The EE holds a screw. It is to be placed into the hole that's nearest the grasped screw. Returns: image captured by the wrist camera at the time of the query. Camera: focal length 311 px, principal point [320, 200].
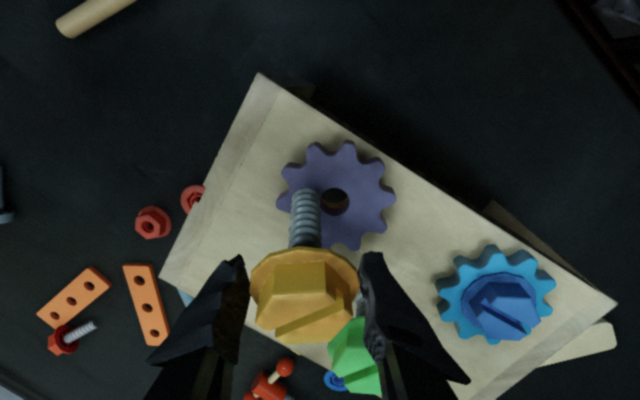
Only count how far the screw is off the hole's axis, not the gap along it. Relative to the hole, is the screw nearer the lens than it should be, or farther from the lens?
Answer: Nearer
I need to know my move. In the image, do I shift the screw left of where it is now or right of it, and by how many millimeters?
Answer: Right of it, 12 mm
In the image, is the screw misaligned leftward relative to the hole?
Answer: Yes
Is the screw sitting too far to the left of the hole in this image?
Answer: Yes
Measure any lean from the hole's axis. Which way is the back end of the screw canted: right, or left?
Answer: It's canted right.
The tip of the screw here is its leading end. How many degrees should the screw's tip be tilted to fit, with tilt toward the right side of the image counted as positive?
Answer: 10°
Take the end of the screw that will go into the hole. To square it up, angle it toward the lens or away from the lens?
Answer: Away from the lens
